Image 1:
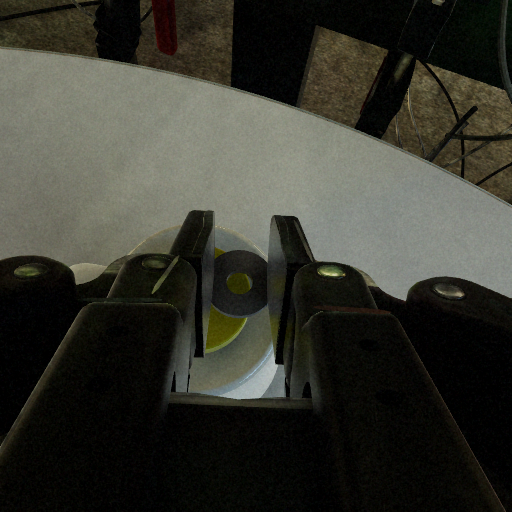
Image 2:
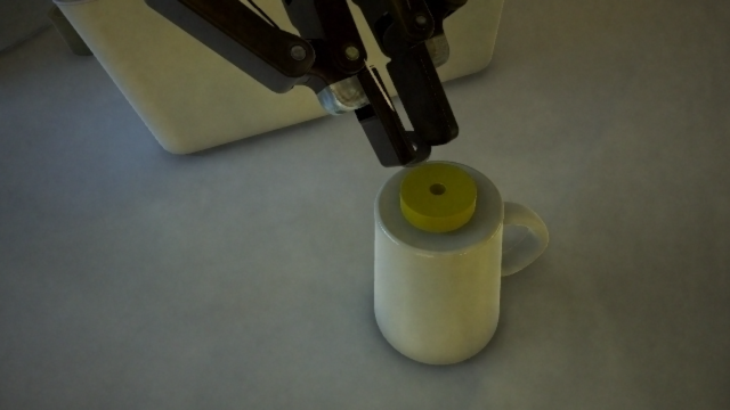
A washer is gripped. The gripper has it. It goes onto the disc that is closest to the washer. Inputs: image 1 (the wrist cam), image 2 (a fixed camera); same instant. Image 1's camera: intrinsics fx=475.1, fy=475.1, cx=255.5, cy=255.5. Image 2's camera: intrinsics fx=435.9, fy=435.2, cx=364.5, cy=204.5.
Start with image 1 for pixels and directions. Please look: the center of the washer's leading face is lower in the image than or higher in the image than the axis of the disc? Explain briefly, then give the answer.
Leading end at (239, 284), disc at (196, 295)
Gap along the axis ≈ 30.2 mm
Pushed straight on, it lands at (236, 307)
Its miss has a component of 12.0 px down in the image
Scale that way ≈ 2.96 px/mm
Offset = 12.0 / 2.96 = 4.1 mm
So: Lower
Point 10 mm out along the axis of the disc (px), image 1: (195, 287)
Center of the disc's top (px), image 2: (437, 188)
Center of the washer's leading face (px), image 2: (408, 150)
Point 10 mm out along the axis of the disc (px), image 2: (438, 174)
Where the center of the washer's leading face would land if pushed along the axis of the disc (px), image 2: (410, 197)
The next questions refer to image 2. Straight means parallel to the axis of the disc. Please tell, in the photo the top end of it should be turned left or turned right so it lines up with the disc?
left
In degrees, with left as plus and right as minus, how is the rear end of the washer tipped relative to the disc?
-4°
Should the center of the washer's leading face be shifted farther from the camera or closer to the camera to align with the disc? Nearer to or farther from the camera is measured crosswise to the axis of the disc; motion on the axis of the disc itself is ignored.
Farther
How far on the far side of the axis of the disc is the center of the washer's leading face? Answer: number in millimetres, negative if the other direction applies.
-5.5
